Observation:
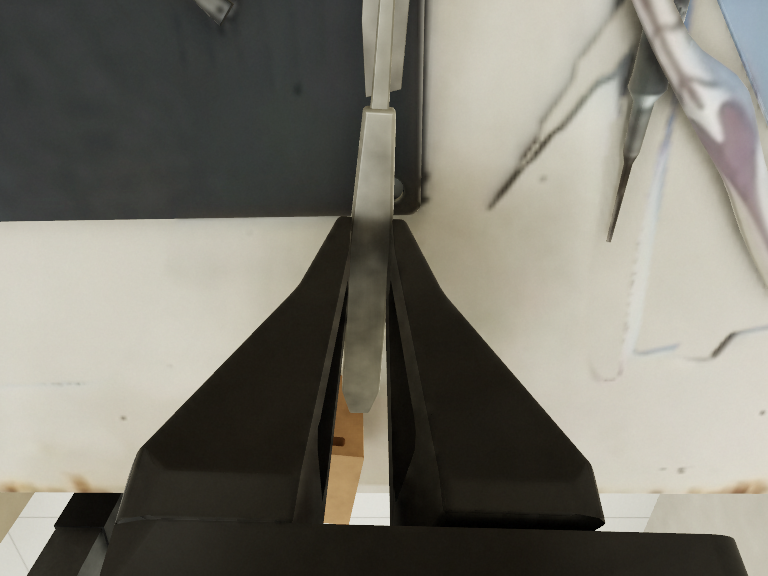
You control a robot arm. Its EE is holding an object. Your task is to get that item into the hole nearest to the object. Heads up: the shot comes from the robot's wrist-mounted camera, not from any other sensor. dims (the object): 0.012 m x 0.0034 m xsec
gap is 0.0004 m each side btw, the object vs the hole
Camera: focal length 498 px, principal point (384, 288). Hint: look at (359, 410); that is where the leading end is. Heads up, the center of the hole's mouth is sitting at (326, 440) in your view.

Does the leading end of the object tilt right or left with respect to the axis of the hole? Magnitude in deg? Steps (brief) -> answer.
Leading end at (359, 410)
50 mm back along its center line: (366, 293)
If it were straight, that would be at (386, 279)
The difference has a component of 17.3 px left
At about 3.57 px/mm, that's 17.3 / 3.57 = 4.8 mm
Its rear end leans asin(4.8 / 50) = 6° that way, so its leading end points right
Answer: 6° right
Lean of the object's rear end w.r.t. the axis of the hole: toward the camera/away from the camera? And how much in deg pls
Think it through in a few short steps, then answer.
If it were straight, the object would be seen about 48° from end-on
It's seen about 38° from end-on
Its rear end leans 48 - 38 = 10° toward the camera, so its leading end points away from the camera
Answer: 10° toward
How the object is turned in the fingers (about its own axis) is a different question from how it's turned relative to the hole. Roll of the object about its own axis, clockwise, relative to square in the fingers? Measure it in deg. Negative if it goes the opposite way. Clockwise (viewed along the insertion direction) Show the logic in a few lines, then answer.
Across its leading end, its midline runs from (348, 410) to (370, 410)
Square in the fingers, that would run from (348, 409) to (370, 410)
So it's rolled about 2° counterclockwise
Answer: -2
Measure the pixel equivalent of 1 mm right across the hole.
2.9
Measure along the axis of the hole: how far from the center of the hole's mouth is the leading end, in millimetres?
16.0 mm
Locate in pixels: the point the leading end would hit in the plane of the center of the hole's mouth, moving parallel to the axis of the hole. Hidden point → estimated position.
(352, 444)
